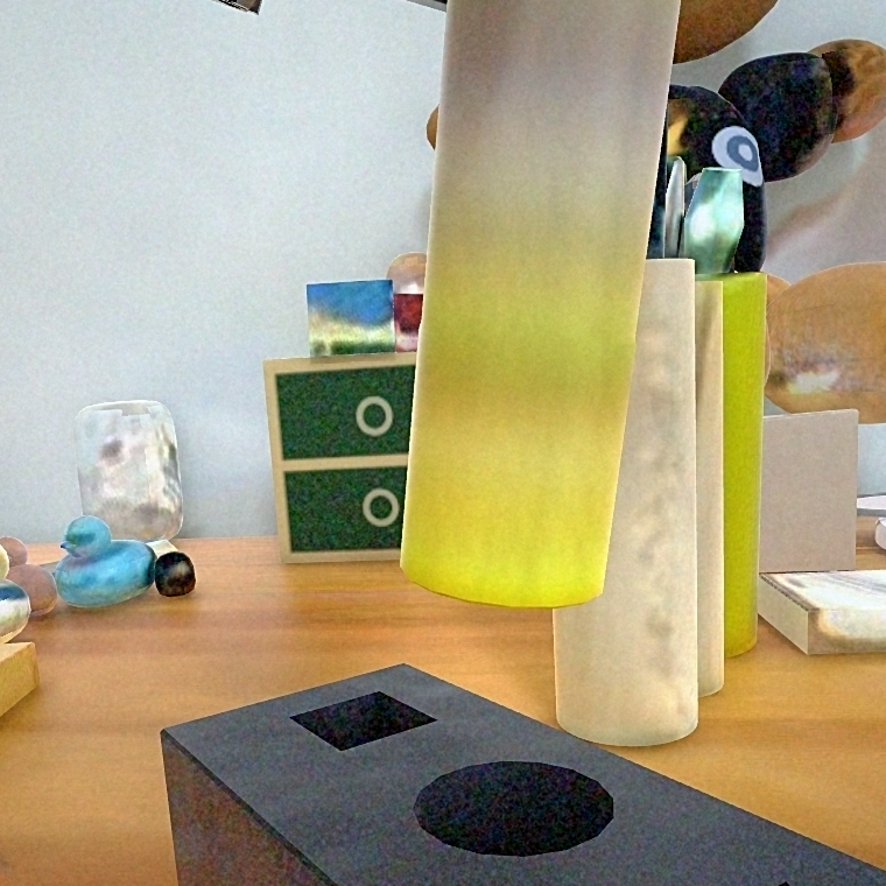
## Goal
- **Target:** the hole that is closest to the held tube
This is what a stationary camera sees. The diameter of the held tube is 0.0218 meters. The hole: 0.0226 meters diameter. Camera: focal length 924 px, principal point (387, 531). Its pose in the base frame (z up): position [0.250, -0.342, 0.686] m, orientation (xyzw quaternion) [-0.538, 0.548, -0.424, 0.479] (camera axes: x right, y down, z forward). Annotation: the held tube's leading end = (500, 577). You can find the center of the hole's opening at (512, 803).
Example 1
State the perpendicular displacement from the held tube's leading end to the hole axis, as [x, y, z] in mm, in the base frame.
[0.3, -0.1, 0.0]

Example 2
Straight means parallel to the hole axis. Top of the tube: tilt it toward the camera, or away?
Away

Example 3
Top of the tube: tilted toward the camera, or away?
Toward

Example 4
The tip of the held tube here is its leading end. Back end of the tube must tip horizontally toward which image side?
Left

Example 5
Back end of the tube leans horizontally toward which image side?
Right

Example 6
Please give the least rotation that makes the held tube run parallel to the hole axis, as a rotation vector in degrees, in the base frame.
[-8, 3, 0]
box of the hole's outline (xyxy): [412, 761, 613, 856]
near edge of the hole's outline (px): (515, 856)
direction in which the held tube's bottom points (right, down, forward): [-0.07, 0.97, 0.24]

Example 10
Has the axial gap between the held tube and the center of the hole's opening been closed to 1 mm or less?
no
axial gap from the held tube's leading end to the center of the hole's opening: 26.9 mm
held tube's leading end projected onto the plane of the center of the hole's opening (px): (511, 804)
